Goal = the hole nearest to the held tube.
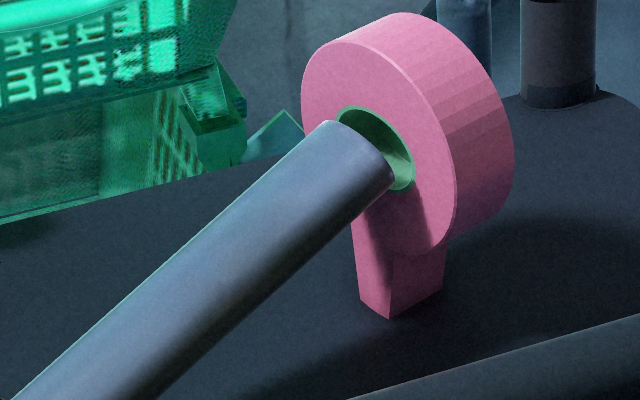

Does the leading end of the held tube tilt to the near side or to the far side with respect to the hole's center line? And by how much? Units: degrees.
12 degrees to the near side
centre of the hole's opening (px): [374, 149]
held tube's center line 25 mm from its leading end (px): [302, 202]
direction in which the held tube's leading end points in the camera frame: [0.71, -0.64, 0.31]
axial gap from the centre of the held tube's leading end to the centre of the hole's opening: 6.5 mm
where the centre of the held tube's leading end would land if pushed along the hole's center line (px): [373, 144]
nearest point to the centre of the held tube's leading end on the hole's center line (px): [359, 157]
